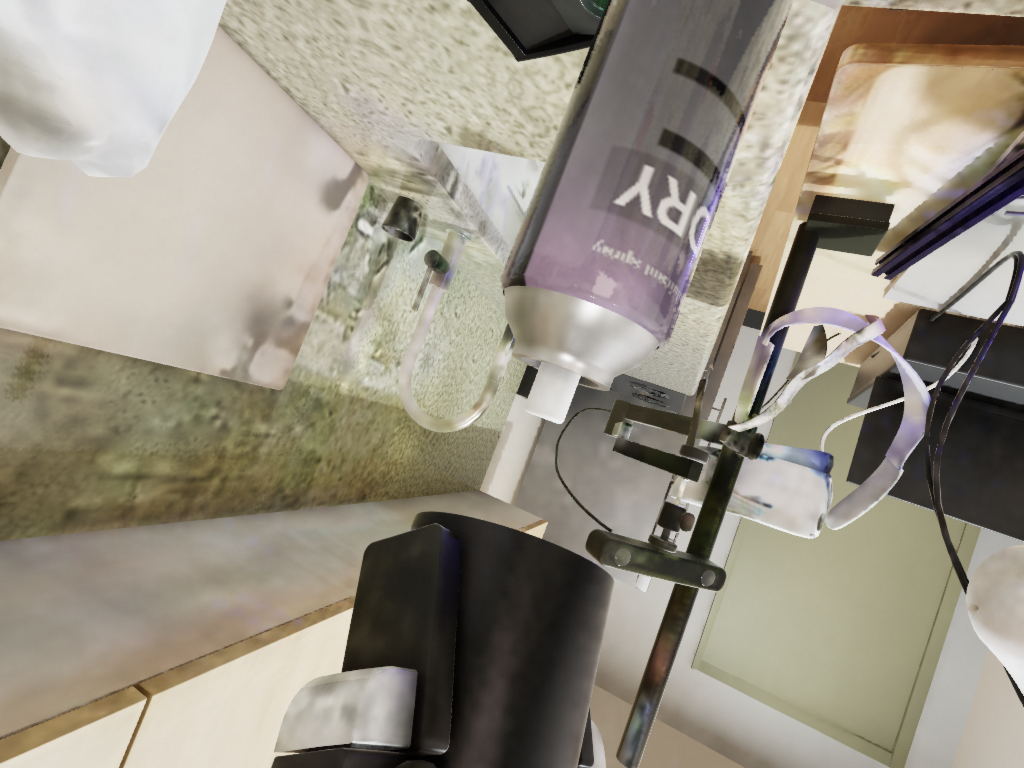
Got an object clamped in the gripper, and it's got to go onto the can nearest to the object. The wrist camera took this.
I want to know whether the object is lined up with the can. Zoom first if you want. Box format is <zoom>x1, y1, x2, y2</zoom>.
<zoom>300, 320, 740, 760</zoom>
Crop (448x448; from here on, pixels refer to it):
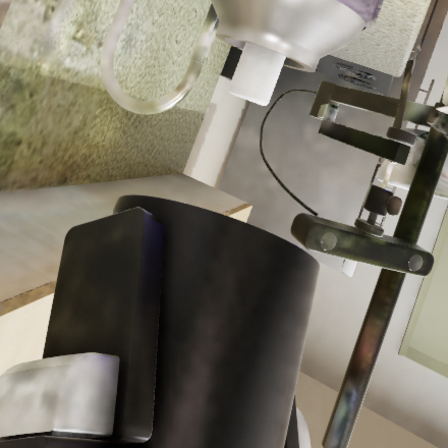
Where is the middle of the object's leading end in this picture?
(215, 235)
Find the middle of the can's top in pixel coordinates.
(246, 99)
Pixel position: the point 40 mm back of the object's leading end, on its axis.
(158, 424)
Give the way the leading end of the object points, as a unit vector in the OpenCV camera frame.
[0.30, -0.83, 0.46]
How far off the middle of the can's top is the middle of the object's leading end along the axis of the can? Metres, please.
0.0341 m
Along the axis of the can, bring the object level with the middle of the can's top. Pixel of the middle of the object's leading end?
(264, 105)
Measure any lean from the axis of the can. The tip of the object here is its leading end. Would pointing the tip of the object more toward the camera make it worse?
No
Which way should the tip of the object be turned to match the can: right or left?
Right
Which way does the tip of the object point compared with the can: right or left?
Left
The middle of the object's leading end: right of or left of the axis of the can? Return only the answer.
right
